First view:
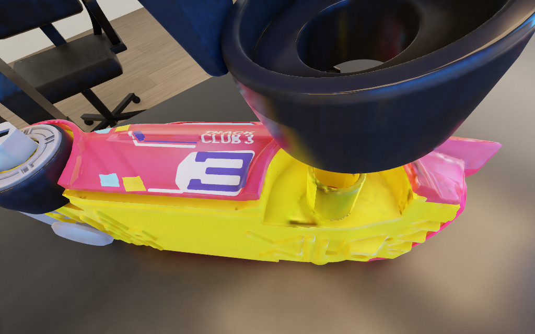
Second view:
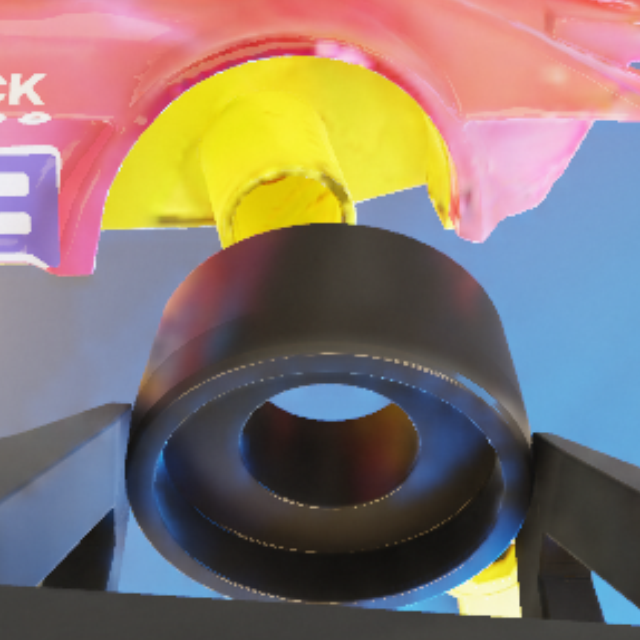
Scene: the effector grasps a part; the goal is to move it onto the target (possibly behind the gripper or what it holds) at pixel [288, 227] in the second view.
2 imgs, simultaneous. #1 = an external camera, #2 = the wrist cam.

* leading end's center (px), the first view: (353, 92)
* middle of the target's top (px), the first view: (336, 167)
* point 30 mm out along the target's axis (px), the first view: (351, 98)
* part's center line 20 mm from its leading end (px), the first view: (352, 3)
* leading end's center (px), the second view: (331, 359)
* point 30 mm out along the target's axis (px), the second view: (327, 350)
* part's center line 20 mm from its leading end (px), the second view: (329, 479)
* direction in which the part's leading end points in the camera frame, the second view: [0.01, -0.70, 0.71]
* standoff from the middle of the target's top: 0.0319 m
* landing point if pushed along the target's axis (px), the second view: (289, 227)
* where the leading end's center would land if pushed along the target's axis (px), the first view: (336, 167)
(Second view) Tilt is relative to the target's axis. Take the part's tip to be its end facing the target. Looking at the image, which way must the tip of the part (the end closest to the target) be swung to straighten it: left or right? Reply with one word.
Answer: left
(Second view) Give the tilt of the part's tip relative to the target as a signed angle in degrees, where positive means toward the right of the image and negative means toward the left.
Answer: +13°
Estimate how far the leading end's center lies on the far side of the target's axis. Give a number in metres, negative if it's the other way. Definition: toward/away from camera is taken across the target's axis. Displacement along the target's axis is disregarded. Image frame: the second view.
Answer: 0.0000
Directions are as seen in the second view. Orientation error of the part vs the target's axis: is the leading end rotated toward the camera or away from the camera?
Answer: toward
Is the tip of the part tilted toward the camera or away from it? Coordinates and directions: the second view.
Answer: toward
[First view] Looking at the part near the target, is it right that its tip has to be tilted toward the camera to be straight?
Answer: Yes
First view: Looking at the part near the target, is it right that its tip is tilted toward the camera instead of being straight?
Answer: No
